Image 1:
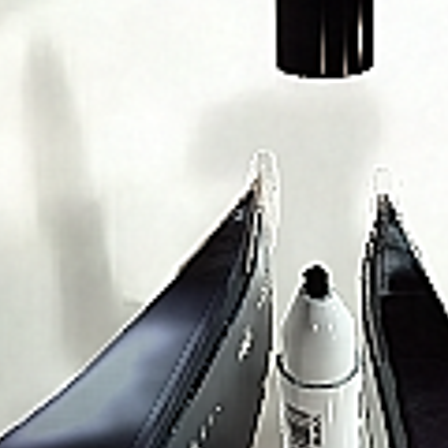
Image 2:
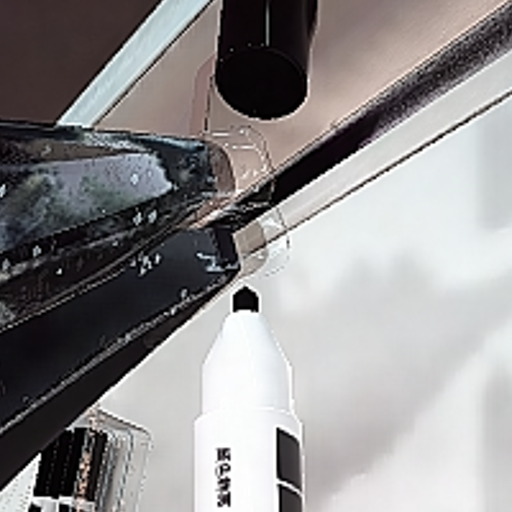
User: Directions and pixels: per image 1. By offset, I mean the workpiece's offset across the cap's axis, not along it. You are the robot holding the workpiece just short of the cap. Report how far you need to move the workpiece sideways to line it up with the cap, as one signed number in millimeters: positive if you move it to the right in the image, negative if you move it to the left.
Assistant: +2.1 mm
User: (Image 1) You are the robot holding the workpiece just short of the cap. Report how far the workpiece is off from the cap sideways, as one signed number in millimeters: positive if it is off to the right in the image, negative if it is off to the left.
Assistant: -2.1 mm
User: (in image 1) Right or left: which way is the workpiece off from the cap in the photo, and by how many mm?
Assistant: Left, 2.1 mm
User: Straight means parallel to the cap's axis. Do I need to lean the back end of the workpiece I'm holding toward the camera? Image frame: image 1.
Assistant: Yes.
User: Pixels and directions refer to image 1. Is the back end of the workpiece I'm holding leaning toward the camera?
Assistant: No.
